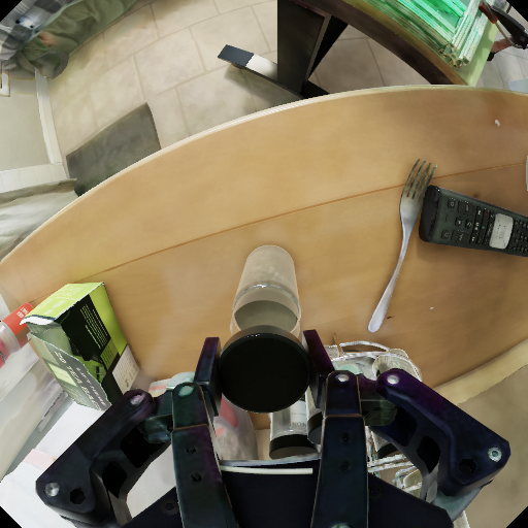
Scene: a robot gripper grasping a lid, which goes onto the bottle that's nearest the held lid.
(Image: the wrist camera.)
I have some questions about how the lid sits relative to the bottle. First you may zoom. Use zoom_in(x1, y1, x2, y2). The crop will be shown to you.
zoom_in(180, 250, 340, 410)
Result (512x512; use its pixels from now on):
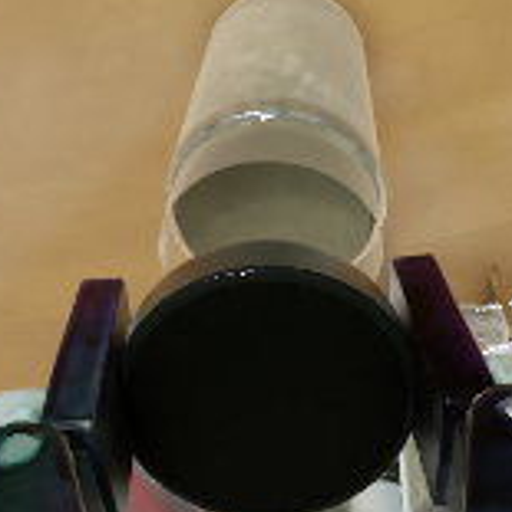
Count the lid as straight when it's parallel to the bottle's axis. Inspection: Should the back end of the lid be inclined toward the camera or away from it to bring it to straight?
The back end should be inclined 18° away from the camera.
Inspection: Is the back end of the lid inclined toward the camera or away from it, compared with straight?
The back end is inclined 18° toward the camera.
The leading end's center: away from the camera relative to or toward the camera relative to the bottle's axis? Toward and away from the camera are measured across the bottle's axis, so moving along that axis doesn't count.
Away
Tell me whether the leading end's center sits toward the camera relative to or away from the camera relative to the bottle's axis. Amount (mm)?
Away, 7 mm
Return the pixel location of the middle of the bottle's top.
[273, 217]
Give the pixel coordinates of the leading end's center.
[265, 369]
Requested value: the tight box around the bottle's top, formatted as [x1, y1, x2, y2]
[176, 133, 370, 291]
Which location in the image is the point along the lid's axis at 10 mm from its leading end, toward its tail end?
[267, 400]
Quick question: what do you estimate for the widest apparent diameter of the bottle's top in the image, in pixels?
194 px
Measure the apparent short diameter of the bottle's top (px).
157 px
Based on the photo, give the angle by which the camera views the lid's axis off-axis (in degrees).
28°
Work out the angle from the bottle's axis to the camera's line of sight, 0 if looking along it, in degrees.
35°
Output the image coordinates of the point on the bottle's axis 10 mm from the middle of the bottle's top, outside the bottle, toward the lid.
[270, 249]
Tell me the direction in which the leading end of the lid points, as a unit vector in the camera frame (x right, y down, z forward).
[-0.02, -0.08, 1.00]
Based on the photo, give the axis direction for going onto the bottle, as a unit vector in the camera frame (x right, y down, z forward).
[0.05, -0.38, 0.92]
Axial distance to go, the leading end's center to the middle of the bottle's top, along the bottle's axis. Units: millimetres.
34 mm
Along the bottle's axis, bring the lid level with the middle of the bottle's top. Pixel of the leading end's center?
[275, 245]
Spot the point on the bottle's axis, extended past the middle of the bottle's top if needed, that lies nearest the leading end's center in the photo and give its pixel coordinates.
[263, 340]
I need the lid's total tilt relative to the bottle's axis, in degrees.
18°
